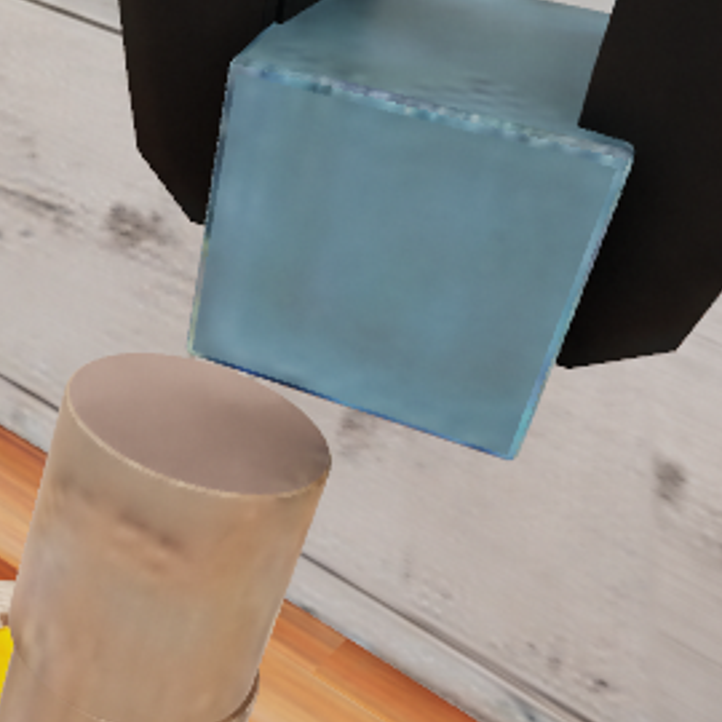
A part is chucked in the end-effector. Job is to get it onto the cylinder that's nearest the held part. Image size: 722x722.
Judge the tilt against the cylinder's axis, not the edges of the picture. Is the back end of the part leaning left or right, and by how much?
Left, 5.1°
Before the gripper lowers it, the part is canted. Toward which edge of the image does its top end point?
Left
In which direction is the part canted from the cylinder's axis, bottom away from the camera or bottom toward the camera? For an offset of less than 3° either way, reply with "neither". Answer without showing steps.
away
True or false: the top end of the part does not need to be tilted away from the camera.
False
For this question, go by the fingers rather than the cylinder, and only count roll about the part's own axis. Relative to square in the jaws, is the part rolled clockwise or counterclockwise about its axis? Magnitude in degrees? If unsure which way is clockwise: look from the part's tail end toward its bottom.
counterclockwise, 7.7°
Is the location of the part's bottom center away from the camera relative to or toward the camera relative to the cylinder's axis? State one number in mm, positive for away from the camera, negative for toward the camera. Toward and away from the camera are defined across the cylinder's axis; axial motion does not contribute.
-4.5
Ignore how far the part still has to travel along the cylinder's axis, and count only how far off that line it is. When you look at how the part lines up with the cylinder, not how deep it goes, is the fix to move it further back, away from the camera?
Yes
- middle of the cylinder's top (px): [199, 416]
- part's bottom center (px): [383, 322]
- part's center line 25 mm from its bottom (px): [449, 76]
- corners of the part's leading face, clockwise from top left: [287, 211], [563, 292], [513, 470], [182, 356]
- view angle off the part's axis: 57.1°
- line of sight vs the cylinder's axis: 63.4°
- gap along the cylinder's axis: 18.0 mm
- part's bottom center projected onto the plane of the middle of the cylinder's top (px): [325, 481]
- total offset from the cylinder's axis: 14.9 mm
